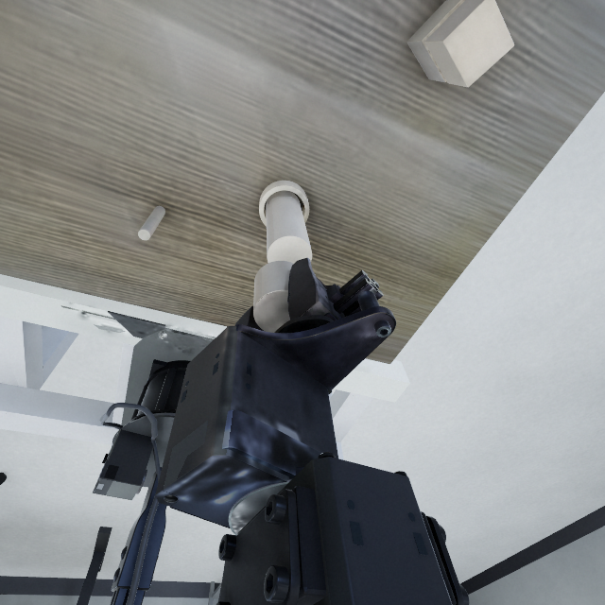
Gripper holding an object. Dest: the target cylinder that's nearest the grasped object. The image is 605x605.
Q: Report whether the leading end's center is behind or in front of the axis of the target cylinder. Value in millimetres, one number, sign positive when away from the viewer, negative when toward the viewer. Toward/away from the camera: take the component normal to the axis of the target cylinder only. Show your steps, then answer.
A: Leading end at x=280, y=283, target cylinder at x=289, y=256
Gap along the axis ≈ 30.9 mm
Pushed straight on, it lands at x=278, y=256
Its miss has a component of 1.1 px toward the viewer
Scale that way ≈ 1.39 px/mm
Offset = 1.1 / 1.39 = 0.8 mm
=> -0.8
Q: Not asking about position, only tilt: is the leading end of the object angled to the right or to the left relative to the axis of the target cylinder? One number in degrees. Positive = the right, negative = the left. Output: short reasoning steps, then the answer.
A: Leading end at x=280, y=283
20 mm back along its center line: x=282, y=303
If it were straight, that would be at x=282, y=304
The difference has a component of 0.4 px to the right
At about 1.94 px/mm, that's 0.4 / 1.94 = 0.2 mm
Its rear end leans asin(0.2 / 20) = 1° that way, so its leading end points to the left
=> -1
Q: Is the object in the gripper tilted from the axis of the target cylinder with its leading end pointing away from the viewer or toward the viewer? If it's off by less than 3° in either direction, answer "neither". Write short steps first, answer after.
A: If it were straight, the object would be seen about 33° from end-on
It's seen about 33° from end-on
Its rear end leans 33 - 33 = 0°
=> neither
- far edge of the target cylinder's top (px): x=291, y=276
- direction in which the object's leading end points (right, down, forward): [-0.10, -0.58, 0.81]
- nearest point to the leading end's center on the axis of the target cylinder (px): x=292, y=283
